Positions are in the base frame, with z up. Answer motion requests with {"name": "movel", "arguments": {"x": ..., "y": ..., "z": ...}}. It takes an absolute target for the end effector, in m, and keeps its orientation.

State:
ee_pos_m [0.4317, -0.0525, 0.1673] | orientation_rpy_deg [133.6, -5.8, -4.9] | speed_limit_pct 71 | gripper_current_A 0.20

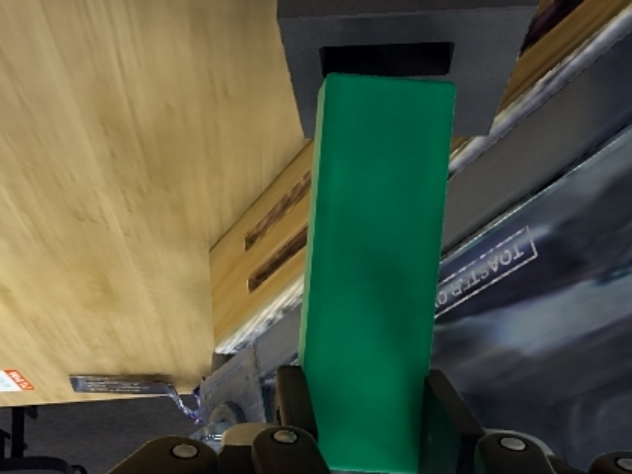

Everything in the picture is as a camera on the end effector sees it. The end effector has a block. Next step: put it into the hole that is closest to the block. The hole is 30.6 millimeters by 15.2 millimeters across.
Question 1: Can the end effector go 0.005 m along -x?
{"name": "movel", "arguments": {"x": 0.4267, "y": -0.0525, "z": 0.1673}}
